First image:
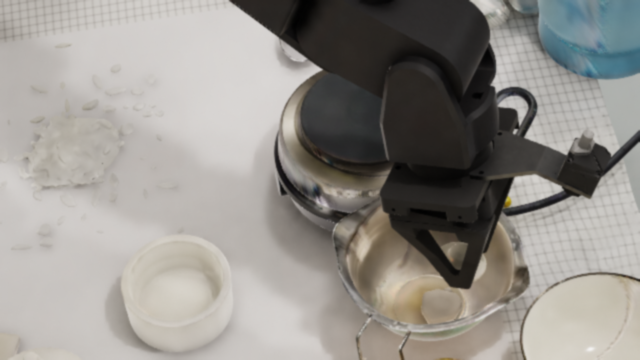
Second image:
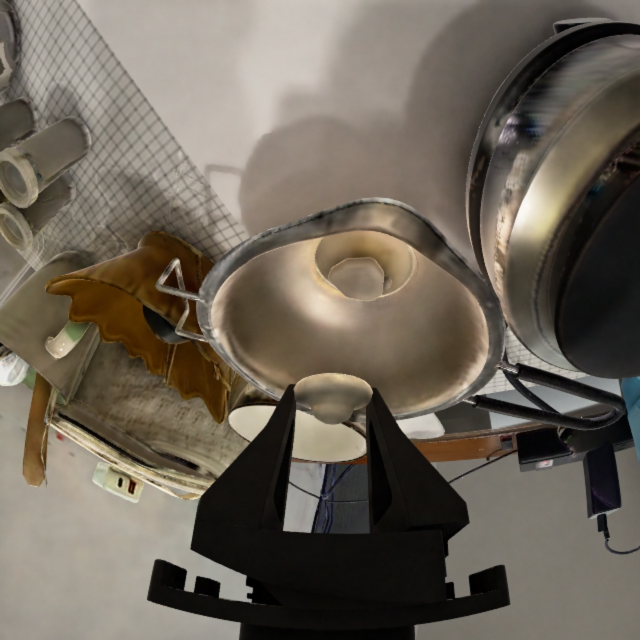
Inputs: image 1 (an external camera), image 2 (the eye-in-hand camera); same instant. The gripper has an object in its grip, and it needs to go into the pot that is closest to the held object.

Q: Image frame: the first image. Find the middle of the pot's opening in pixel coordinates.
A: [430, 256]
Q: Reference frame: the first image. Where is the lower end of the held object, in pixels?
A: [459, 266]
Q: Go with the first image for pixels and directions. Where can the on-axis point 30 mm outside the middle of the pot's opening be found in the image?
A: [429, 229]
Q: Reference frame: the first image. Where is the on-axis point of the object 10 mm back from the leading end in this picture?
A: [461, 256]
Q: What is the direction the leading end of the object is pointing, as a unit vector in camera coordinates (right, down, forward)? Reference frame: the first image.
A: [-0.09, 0.71, 0.70]
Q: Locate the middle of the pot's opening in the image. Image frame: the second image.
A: [349, 355]
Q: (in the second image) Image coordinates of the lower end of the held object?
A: [333, 387]
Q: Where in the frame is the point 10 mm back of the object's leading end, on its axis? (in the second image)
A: [332, 408]
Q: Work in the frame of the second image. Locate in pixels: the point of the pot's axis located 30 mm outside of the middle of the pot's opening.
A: [337, 422]
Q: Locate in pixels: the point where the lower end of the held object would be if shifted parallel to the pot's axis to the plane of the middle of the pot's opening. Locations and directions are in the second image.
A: [334, 380]
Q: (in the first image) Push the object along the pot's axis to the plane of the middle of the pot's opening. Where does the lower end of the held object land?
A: [459, 269]
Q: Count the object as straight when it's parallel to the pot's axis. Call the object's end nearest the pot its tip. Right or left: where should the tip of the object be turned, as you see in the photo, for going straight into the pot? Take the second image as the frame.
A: right
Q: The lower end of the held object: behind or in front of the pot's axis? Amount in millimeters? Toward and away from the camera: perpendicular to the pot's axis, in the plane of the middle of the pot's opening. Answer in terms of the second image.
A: 22 mm behind
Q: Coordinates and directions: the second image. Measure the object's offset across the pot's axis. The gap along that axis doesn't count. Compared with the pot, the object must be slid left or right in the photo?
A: Right
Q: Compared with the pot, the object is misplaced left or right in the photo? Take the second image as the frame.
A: Left
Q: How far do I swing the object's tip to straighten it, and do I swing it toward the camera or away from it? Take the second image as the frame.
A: 6°, away from the camera
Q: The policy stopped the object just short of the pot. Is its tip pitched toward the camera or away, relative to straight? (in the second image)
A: Its tip is pitched toward the camera.
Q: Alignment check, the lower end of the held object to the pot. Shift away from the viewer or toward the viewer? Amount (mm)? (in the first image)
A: 12 mm away
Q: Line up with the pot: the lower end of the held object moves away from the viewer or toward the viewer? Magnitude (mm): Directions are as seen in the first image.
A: 12 mm away
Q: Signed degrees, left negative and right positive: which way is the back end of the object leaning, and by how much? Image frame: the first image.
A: +8°
